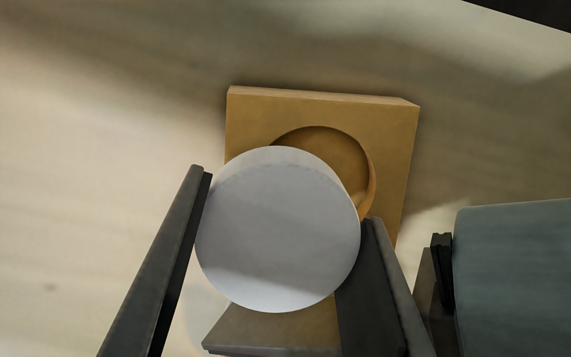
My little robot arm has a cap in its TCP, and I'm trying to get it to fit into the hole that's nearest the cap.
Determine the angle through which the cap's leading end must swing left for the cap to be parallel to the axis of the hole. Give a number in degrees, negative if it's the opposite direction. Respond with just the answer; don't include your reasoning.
0

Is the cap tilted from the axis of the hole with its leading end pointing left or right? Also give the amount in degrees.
0°

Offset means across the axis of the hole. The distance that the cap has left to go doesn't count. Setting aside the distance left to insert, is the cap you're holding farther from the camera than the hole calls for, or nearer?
Nearer

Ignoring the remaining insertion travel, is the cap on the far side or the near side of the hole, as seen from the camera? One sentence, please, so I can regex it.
It is on the near side.

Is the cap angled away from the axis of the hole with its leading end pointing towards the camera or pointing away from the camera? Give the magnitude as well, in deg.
0°

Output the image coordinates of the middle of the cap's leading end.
(275, 217)

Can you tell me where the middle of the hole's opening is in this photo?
(313, 187)

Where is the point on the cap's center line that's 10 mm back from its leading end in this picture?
(277, 229)

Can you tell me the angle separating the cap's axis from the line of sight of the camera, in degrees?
24

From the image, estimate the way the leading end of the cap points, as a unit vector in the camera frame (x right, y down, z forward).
[-0.06, -0.32, 0.95]

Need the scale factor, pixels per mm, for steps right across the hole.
2.3

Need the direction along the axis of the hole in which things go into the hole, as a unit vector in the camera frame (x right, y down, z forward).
[-0.07, -0.32, 0.94]

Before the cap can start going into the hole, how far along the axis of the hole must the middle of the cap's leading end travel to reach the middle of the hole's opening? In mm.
35.0 mm

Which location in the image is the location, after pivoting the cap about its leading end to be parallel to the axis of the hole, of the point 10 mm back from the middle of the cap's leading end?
(277, 229)

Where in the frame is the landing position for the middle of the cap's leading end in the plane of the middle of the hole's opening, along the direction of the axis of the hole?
(272, 184)

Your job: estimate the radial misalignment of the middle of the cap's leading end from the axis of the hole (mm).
18.3
